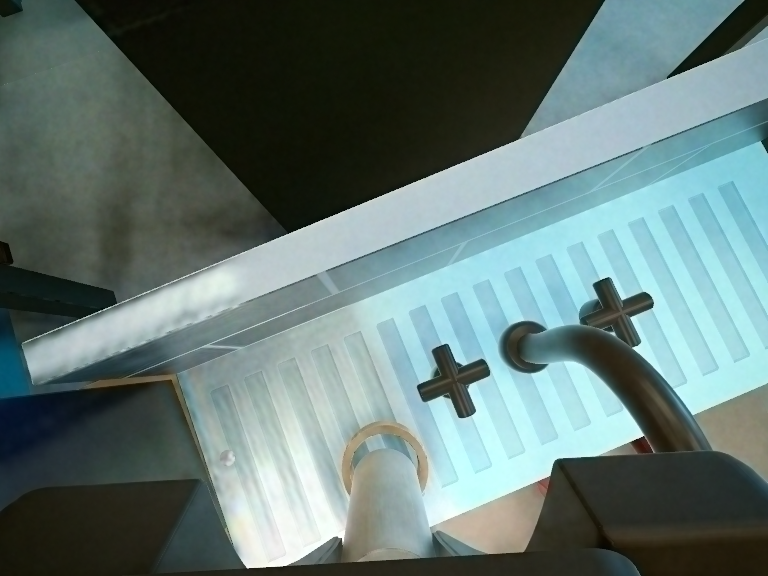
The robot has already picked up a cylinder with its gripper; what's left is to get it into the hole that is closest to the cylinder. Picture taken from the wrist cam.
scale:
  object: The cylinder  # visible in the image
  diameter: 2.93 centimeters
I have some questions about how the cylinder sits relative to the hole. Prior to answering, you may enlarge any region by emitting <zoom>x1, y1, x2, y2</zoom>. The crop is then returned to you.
<zoom>290, 396, 470, 576</zoom>
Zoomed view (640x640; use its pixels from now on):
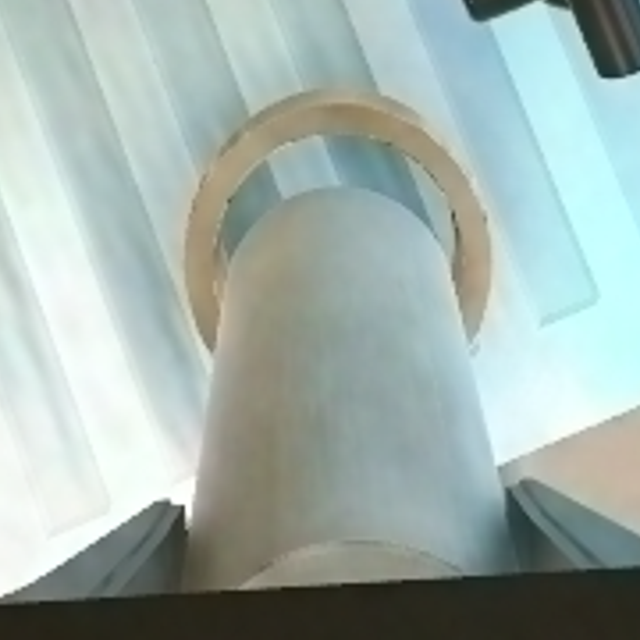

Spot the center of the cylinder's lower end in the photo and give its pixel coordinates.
[338, 301]

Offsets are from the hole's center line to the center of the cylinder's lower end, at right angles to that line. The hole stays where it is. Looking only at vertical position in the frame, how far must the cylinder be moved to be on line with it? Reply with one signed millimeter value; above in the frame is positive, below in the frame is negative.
+3.6 mm

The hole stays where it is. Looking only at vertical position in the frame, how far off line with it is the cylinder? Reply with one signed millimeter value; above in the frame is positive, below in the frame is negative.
-3.6 mm

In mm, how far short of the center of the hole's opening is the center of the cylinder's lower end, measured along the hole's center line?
Can't tell exactly when looking along the axis: probably 0 to 20 mm. A look from the side would settle it.

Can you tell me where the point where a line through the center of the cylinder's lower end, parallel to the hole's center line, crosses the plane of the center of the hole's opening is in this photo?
[338, 290]

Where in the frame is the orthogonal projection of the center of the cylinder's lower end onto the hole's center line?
[338, 272]

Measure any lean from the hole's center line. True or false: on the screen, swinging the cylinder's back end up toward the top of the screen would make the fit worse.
False

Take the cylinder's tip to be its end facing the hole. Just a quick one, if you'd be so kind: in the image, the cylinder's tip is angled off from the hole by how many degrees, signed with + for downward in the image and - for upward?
-6°

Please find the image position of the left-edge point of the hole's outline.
[213, 262]

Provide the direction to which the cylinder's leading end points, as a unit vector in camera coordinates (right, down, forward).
[-0.01, 0.05, 1.00]

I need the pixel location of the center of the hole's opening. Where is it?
[338, 262]

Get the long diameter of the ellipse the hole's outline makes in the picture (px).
261

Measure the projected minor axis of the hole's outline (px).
247

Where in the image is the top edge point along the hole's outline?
[338, 132]

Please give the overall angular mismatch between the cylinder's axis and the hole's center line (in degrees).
6
